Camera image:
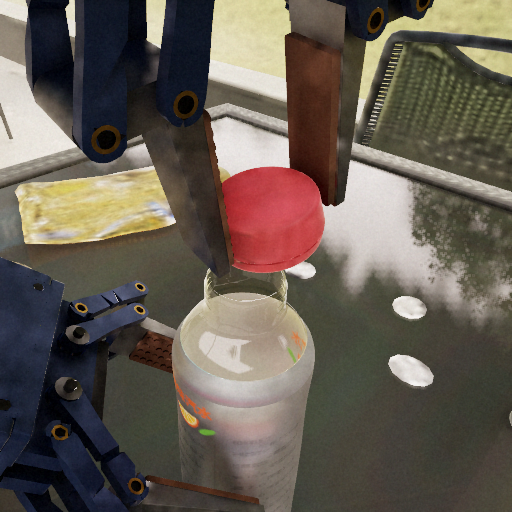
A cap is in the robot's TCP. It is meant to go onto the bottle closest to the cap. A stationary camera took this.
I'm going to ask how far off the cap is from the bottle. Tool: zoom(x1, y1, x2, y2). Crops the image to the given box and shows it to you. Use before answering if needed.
zoom(160, 170, 360, 370)
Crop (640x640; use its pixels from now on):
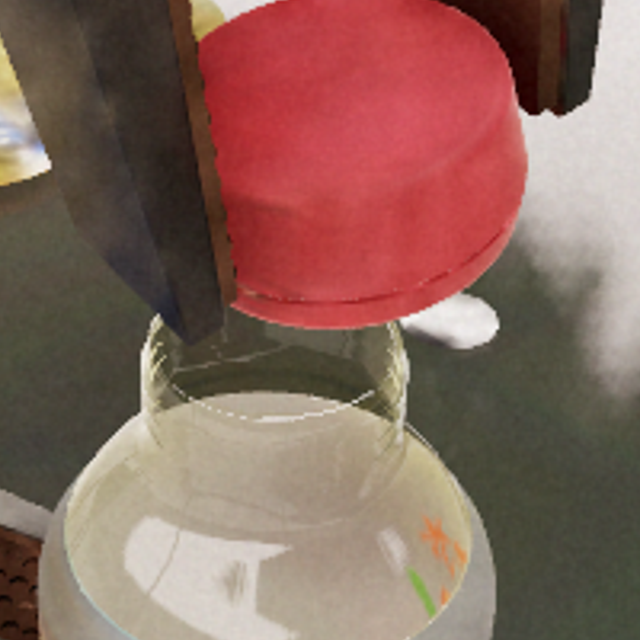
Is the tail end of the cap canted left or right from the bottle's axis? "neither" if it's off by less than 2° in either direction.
left
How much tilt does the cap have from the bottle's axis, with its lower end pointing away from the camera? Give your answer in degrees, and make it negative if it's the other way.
+9
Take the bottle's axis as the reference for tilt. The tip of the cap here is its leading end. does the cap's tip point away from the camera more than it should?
yes
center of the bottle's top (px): (275, 339)
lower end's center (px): (348, 214)
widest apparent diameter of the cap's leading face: 341 px
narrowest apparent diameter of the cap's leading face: 224 px
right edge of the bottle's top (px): (403, 346)
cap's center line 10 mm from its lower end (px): (338, 143)
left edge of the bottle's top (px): (147, 333)
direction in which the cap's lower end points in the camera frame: [0.12, 0.72, 0.68]
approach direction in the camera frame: [-0.04, 0.82, 0.56]
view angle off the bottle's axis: 53°
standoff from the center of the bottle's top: 18.1 mm
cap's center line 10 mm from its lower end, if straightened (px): (353, 134)
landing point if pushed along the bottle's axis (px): (339, 346)
